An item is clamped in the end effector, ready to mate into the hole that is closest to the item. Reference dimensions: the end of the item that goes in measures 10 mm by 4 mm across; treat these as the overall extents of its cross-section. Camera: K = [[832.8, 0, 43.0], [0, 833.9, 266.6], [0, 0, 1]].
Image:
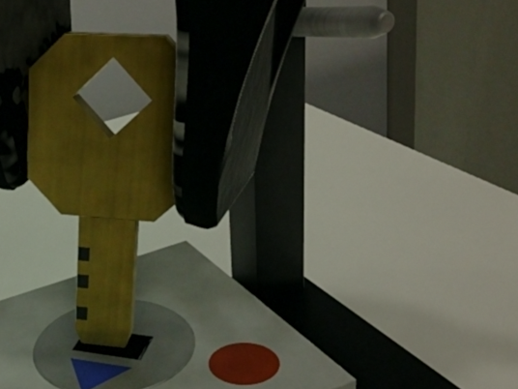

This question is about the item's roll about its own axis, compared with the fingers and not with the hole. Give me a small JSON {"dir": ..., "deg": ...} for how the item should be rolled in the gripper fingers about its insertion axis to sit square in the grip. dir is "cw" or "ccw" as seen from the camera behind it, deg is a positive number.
{"dir": "cw", "deg": 15}
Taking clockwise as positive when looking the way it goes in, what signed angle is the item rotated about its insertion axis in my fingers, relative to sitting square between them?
-15°
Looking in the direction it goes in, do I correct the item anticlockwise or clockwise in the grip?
clockwise
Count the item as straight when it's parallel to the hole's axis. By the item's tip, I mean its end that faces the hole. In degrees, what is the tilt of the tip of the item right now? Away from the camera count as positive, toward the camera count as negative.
-11°
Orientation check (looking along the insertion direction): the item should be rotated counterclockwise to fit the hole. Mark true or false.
False
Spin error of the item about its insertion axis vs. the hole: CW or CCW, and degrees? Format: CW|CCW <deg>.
CCW 11
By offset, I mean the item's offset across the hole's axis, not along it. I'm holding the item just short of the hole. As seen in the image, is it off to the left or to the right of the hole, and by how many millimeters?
To the left, 1.6 mm
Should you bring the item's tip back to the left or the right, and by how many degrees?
The right, 9°
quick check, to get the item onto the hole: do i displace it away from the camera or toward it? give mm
away from the camera, 2.2 mm
